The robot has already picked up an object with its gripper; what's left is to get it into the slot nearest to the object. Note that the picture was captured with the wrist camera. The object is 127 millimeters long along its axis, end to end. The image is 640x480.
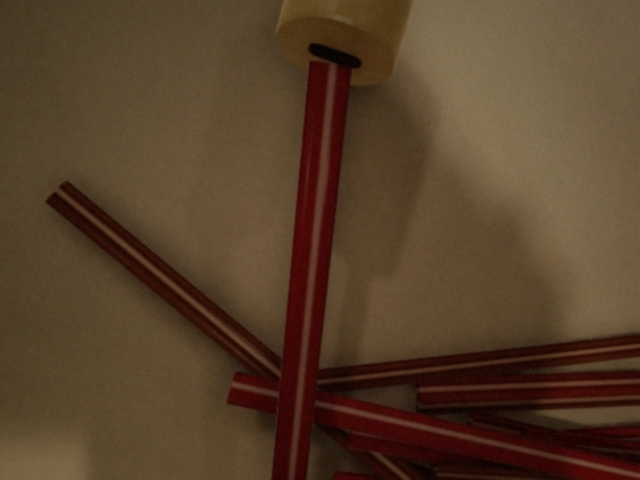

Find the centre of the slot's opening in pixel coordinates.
[334, 56]

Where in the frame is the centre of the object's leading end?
[330, 65]

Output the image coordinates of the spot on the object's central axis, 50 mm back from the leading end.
[297, 391]

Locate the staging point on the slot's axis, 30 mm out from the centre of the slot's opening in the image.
[283, 250]

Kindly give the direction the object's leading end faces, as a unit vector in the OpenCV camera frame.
[0.10, -0.98, -0.17]

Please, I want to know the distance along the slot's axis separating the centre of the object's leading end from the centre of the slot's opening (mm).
3 mm

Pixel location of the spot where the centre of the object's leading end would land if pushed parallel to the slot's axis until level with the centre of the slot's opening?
[336, 43]

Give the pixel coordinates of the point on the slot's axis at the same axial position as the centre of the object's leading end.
[329, 76]

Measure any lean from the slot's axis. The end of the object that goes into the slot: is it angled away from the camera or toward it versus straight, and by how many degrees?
Toward the camera, 8°

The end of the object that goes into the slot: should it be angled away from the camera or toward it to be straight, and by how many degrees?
Away from the camera, 8°

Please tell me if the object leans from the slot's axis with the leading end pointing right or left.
left

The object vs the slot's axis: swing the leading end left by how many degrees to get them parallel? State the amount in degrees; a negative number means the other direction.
-10

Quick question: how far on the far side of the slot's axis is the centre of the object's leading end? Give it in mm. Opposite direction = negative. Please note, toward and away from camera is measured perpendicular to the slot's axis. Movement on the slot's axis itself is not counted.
-4

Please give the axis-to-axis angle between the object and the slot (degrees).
12°
